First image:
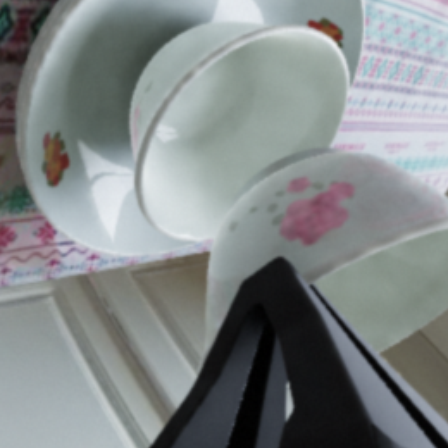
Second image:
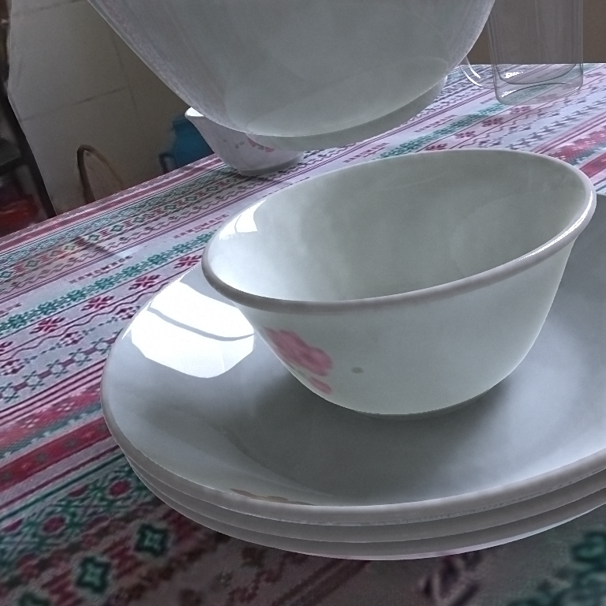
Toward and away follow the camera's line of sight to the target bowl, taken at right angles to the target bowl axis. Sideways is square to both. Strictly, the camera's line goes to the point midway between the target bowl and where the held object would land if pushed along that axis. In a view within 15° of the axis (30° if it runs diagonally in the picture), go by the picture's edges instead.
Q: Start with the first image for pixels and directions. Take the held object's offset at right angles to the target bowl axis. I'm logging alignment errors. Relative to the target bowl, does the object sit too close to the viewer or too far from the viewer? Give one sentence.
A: It sits too close to the viewer.

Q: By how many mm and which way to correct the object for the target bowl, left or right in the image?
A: 3.3 mm right

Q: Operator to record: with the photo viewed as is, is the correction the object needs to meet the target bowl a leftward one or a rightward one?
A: Rightward

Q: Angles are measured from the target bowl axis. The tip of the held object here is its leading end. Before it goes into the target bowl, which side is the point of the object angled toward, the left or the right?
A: It's angled toward the right.

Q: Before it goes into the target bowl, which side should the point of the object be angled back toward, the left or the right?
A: It should be angled back toward the left.
